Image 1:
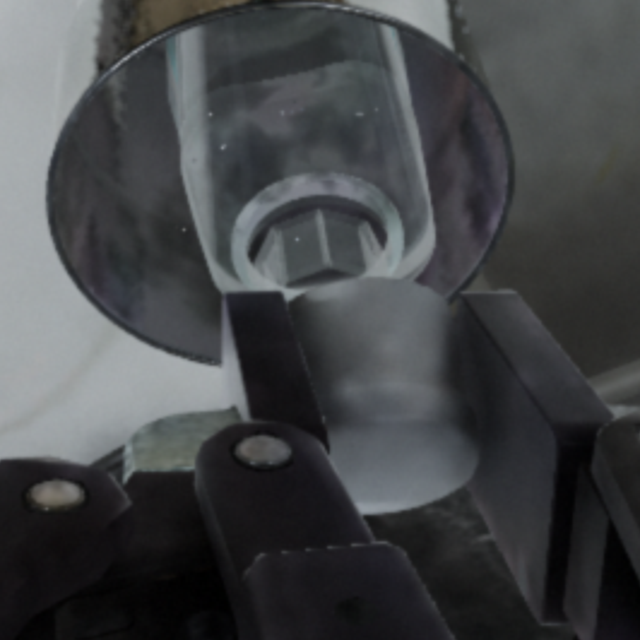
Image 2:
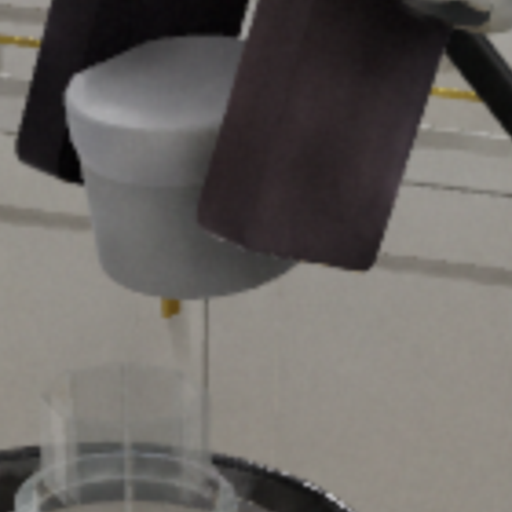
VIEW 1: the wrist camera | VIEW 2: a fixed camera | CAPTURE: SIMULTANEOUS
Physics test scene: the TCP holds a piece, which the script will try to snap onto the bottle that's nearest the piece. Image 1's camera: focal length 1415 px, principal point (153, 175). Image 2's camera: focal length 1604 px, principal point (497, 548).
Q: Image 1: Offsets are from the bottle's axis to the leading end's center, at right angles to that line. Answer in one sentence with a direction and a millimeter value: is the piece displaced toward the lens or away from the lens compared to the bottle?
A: It is displaced 10 mm toward the lens.
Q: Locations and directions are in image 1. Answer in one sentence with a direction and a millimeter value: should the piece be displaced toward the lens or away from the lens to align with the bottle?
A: It should be displaced 10 mm away from the lens.
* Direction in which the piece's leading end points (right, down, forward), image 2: [0.02, 0.76, 0.65]
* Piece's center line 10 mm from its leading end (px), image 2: (192, 160)
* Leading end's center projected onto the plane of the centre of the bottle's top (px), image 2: (204, 372)
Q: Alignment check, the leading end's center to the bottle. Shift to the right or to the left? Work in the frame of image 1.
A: Left
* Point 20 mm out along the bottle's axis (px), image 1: (345, 422)
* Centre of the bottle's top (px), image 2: (126, 393)
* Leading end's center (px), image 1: (357, 330)
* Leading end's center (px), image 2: (205, 245)
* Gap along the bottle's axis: 15 mm
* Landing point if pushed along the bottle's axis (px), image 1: (342, 250)
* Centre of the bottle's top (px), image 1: (327, 310)
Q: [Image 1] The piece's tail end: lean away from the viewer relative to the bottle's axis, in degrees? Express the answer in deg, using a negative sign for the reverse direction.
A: 14
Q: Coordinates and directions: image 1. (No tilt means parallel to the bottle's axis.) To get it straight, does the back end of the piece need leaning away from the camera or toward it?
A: Toward the camera
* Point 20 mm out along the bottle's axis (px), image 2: (123, 213)
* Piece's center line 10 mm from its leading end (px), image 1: (369, 402)
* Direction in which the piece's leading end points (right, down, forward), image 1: [-0.05, -0.78, 0.63]
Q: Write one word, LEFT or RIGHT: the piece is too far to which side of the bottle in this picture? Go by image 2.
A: RIGHT
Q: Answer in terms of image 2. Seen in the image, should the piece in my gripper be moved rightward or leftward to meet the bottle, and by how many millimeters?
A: Leftward, 9 mm
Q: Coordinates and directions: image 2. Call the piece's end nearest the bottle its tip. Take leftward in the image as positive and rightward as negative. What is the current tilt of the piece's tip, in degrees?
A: -9°
